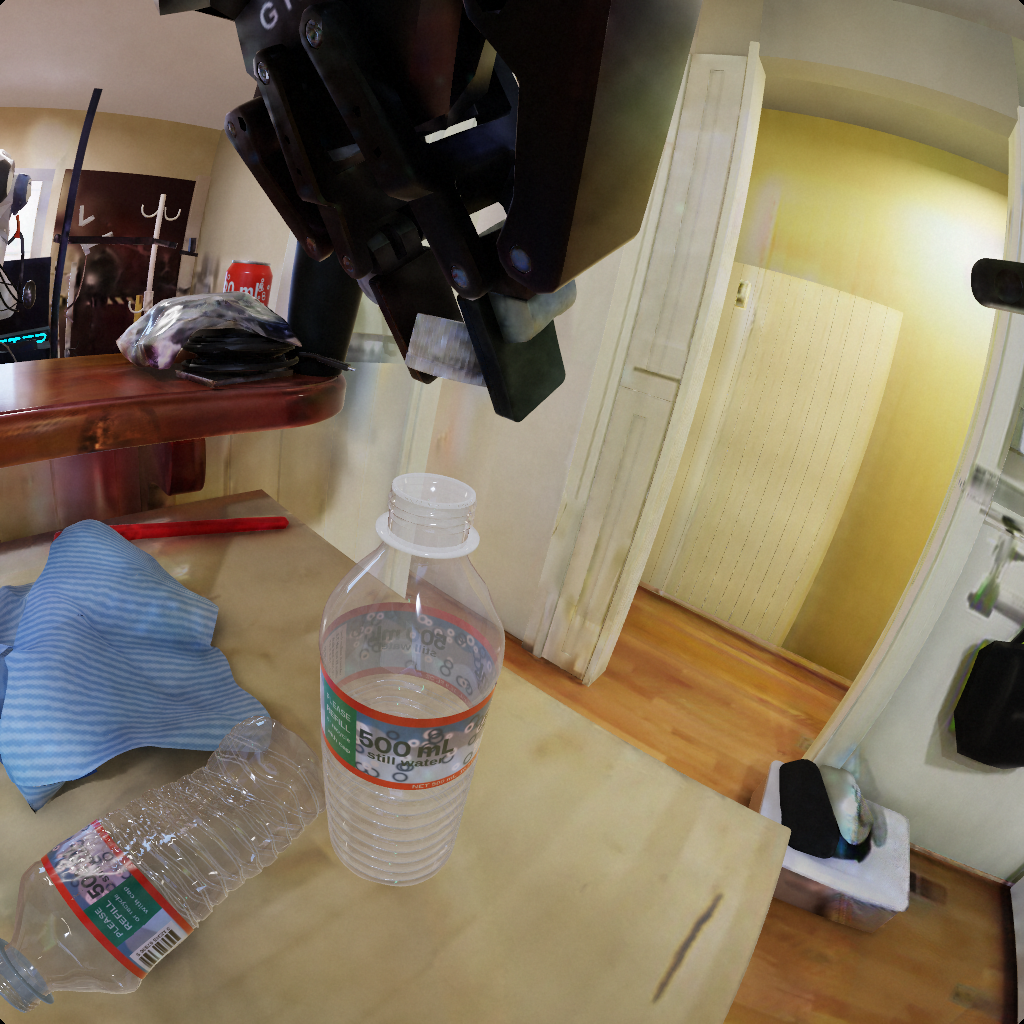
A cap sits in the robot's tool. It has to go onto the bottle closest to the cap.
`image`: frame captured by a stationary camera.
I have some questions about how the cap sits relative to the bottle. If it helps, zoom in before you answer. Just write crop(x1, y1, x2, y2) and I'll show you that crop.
crop(350, 330, 610, 590)
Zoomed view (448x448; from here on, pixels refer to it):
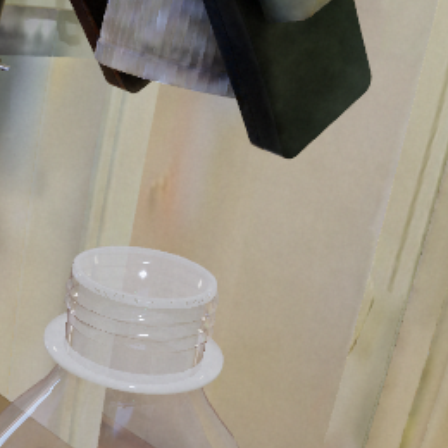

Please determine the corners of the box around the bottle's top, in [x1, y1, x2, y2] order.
[73, 245, 217, 301]

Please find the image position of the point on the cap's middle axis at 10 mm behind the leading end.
[200, 18]

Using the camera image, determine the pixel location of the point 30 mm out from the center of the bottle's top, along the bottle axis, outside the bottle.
[178, 98]

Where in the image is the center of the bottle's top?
[146, 271]

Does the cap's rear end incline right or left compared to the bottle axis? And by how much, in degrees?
3° right

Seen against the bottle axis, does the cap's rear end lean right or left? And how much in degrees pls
3° right

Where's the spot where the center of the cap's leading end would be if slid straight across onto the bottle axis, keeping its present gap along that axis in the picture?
[182, 78]

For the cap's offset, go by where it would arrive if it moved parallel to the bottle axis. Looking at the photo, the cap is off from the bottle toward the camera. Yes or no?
No

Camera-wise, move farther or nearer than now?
Nearer

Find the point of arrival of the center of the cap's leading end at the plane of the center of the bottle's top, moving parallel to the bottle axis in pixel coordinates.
[149, 269]

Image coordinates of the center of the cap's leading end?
[185, 77]

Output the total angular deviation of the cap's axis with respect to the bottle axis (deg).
3
